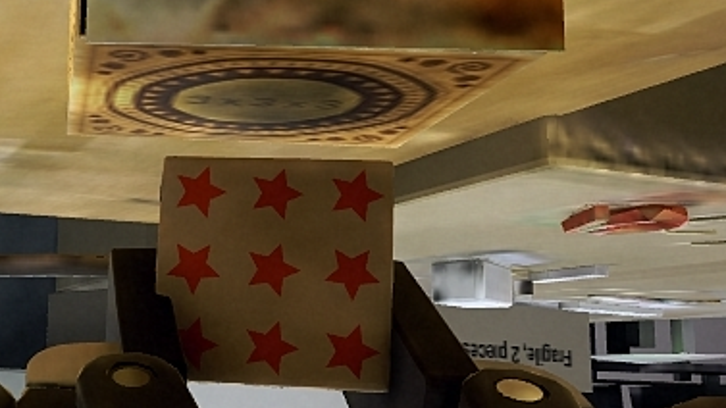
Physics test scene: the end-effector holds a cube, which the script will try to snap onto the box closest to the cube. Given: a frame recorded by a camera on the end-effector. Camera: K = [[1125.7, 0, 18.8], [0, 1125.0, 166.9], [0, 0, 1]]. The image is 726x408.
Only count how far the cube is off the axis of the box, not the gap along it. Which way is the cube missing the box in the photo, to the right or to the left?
It's missing it to the right.
